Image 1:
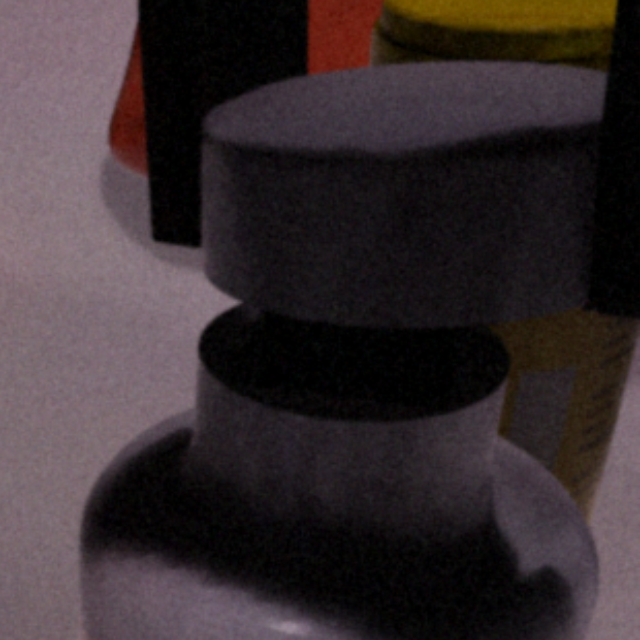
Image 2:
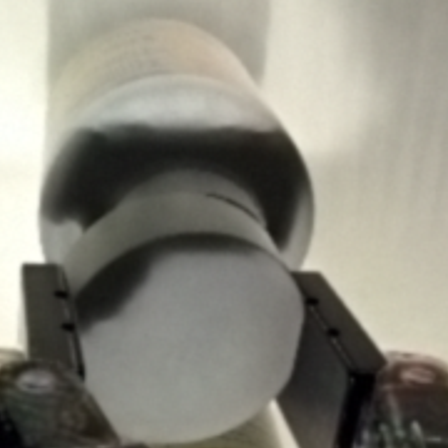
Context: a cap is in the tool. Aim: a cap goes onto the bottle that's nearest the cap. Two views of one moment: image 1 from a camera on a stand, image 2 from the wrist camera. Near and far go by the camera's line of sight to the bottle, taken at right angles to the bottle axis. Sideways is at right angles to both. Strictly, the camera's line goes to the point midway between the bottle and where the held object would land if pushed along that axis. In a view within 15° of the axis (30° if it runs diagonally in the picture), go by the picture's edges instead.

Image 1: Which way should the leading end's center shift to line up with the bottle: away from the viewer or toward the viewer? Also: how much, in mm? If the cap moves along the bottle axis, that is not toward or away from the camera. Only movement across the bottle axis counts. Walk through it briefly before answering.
Image 1: leading end at (408, 255), bottle at (349, 349)
Image 2: leading end at (169, 299), bottle at (191, 273)
Let g be the gap along the axis, d the offset away from image 1's camera, and s the offset to the right in image 1
s ≈ 4.4 mm
In image 1 it looks 9.5 mm out along the axis: 0.89 g + 0.45 d - 0.01 s = 9.5
In image 2 it looks 3.3 mm out along the axis: 0.45 g + 0.89 d + 0.05 s = 3.3
Solving: g = 12.1 mm, d = -2.6 mm
Answer: 2.6 mm away
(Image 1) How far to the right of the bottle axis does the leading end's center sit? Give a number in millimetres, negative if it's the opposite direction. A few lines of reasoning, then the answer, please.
Leading end at (408, 255), bottle at (349, 349)
Gap along the axis ≈ 11.9 mm
Pushed straight on, it lands at (392, 363)
Its miss has a component of 45.2 px to the right
Scale that way ≈ 10.28 px/mm
Offset = 45.2 / 10.28 = 4.4 mm
Answer: 4.4
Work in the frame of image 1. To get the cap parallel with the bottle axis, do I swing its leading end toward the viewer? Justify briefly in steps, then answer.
If it were straight, the cap would be seen about 67° from end-on
It's seen about 72° from end-on
Its tail end leans 72 - 67 = 5° away from the viewer, so its leading end points toward the viewer
Answer: No
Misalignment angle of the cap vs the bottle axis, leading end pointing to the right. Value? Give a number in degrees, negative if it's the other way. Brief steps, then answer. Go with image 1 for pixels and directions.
Leading end at (408, 255)
10 mm back along its center line: (416, 152)
If it were straight, that would be at (423, 155)
The difference has a component of 7.2 px to the left
At about 11.47 px/mm, that's 7.2 / 11.47 = 0.6 mm
Its tail end leans asin(0.6 / 10) = 3° that way, so its leading end points to the right
Answer: 3
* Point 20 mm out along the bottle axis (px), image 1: (372, 164)
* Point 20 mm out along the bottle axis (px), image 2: (204, 327)
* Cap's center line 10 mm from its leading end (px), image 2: (180, 331)
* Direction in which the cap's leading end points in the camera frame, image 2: [-0.03, -0.33, 0.94]
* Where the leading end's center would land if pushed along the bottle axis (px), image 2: (163, 269)
